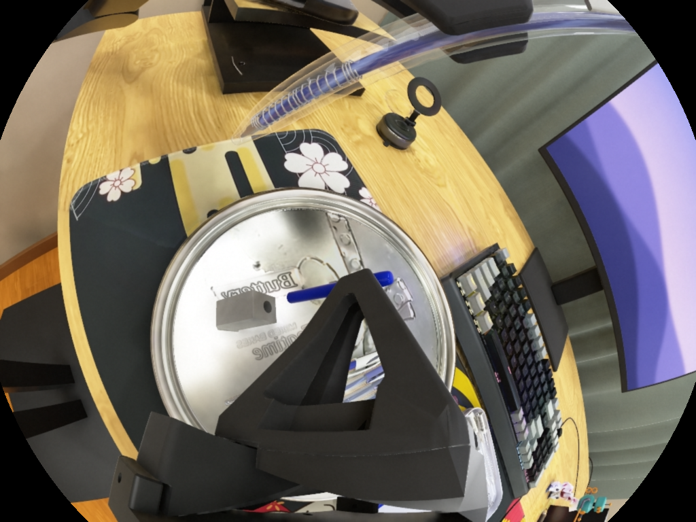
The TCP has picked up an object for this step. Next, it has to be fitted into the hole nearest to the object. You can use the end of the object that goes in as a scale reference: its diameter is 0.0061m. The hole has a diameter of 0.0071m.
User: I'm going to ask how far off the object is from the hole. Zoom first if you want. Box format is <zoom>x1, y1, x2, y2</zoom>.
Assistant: <zoom>240, 240, 350, 350</zoom>
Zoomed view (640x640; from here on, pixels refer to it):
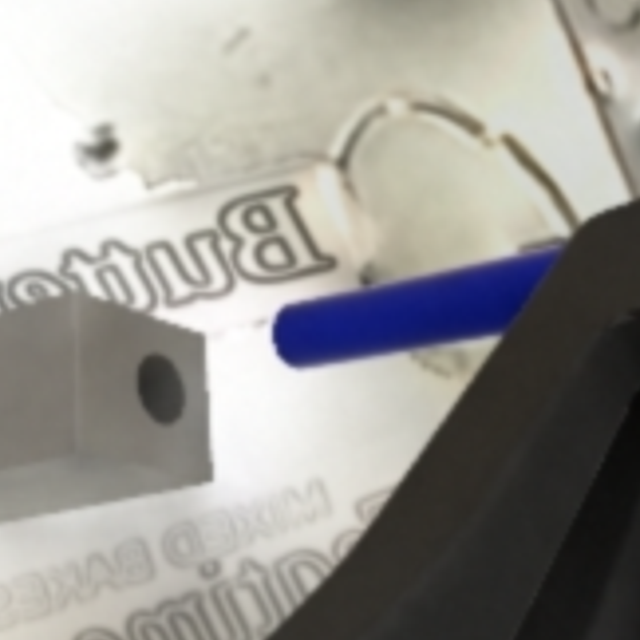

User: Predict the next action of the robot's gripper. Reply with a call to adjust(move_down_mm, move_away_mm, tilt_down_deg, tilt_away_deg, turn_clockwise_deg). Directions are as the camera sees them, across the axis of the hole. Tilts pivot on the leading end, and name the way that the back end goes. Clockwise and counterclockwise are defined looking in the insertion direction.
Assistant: adjust(1.6, 3.2, -3, 9, 0)
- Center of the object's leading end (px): [294, 337]
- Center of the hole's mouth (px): [161, 389]
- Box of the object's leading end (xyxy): [269, 303, 317, 371]
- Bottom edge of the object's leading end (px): [301, 370]
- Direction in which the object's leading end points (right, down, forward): [-0.85, 0.23, 0.48]
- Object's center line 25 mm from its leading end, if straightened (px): [540, 270]
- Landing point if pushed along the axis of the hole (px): [136, 378]
